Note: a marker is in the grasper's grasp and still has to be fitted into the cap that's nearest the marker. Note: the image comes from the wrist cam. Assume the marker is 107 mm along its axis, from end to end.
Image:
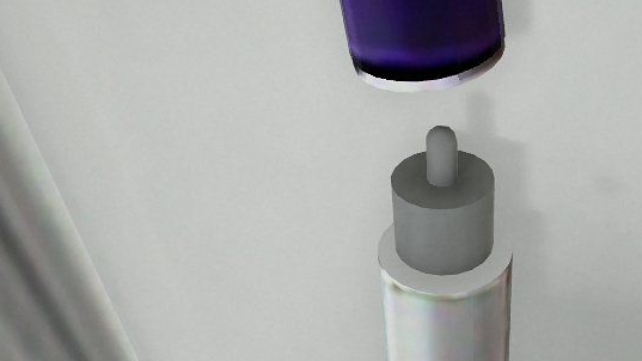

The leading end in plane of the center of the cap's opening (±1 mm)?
no

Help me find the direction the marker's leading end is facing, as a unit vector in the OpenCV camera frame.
[-0.04, -0.84, -0.54]

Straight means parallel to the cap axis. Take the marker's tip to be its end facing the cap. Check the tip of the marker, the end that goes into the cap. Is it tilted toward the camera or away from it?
Away from it

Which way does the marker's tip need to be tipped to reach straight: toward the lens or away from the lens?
Toward the lens, by 2°.

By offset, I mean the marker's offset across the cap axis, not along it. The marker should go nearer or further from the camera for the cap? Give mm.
Further, 1.8 mm.

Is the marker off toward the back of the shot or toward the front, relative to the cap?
Toward the front

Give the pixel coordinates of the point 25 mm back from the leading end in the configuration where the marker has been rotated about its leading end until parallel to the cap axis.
x=470, y=326

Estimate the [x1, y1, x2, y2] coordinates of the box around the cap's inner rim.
[365, 20, 492, 85]

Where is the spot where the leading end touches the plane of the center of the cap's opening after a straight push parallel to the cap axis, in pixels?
x=431, y=61

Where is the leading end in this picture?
x=440, y=127

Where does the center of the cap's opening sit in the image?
x=428, y=51

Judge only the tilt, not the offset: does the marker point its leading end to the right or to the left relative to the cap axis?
right

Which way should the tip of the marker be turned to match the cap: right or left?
Left

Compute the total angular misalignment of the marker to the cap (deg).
6°

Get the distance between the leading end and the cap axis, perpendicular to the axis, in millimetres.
1.8 mm
